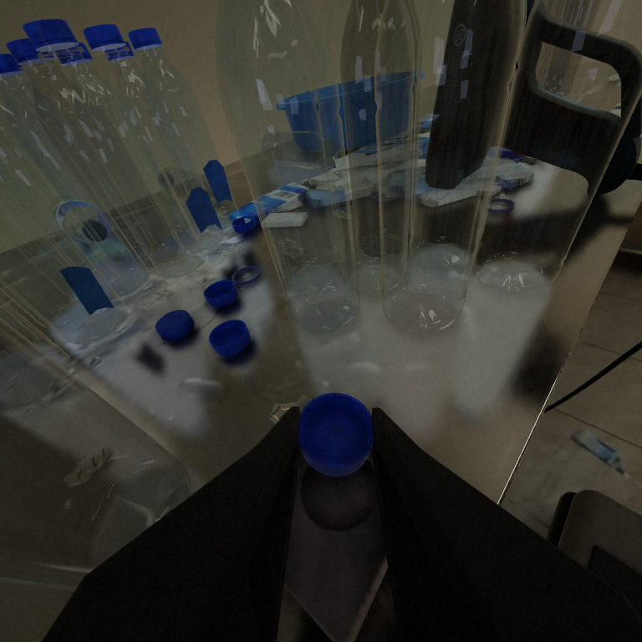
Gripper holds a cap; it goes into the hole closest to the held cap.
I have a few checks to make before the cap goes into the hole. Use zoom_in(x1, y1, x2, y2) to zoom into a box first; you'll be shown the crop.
zoom_in(220, 360, 440, 580)
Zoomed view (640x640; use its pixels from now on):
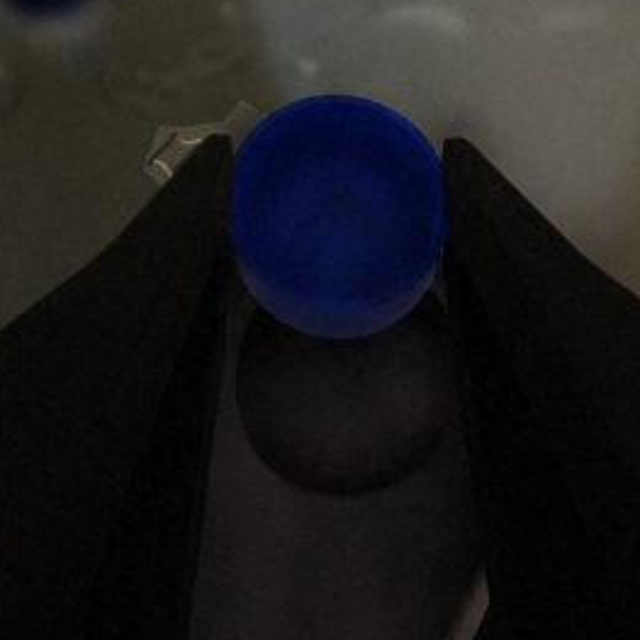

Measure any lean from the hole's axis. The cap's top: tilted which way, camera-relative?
Toward the camera.

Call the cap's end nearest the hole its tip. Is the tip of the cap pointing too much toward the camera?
No

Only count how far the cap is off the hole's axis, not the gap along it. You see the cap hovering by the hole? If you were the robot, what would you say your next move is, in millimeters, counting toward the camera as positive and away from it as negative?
+12.3 mm

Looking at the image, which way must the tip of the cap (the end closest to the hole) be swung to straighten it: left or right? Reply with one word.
right

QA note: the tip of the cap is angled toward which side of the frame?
Left

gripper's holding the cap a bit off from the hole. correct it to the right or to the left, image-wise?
to the left

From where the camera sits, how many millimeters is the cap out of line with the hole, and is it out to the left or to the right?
4.6 mm, to the right
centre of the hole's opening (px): (341, 351)
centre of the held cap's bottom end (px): (335, 229)
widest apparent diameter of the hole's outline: 264 px
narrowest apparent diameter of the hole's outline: 236 px
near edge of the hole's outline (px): (385, 488)
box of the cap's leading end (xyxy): [232, 136, 440, 341]
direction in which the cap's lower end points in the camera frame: [0.02, 0.73, 0.68]
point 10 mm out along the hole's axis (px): (330, 323)
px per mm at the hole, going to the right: 7.5
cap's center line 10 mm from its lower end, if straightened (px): (325, 195)
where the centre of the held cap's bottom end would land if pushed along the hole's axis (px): (342, 252)
